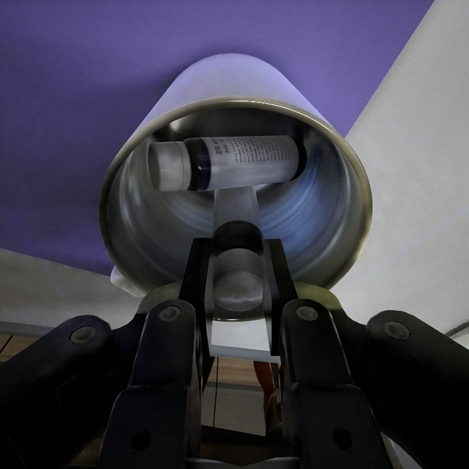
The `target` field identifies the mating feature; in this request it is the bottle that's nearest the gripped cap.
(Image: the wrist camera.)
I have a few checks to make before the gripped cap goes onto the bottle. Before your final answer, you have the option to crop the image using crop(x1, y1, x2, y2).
crop(190, 220, 290, 320)
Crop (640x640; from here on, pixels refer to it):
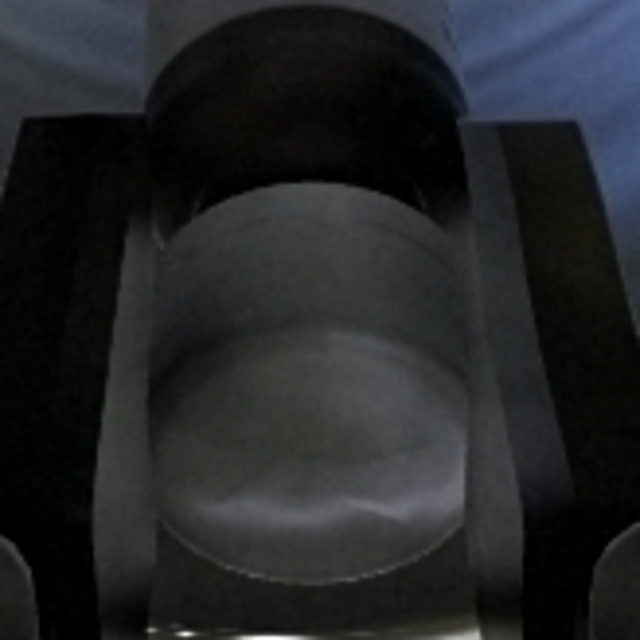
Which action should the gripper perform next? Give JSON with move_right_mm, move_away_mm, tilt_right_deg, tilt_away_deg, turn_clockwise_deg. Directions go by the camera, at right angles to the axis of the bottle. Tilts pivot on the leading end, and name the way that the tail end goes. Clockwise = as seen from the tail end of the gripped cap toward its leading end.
{"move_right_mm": 0.2, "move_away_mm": 1.5, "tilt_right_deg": 1, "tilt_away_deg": 3, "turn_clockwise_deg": 0}
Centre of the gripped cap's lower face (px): (310,313)
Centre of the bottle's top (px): (311,272)
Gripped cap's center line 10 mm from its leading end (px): (312,424)
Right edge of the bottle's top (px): (432,266)
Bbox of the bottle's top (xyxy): [191, 179, 430, 357]
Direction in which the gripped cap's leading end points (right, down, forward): [0.00, -0.56, 0.83]
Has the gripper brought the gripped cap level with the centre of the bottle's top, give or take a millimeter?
No
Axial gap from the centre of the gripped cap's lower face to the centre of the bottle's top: 5.5 mm
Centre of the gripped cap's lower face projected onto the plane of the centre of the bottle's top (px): (307,255)
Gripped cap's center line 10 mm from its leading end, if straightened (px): (316,430)
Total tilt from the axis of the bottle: 3 degrees
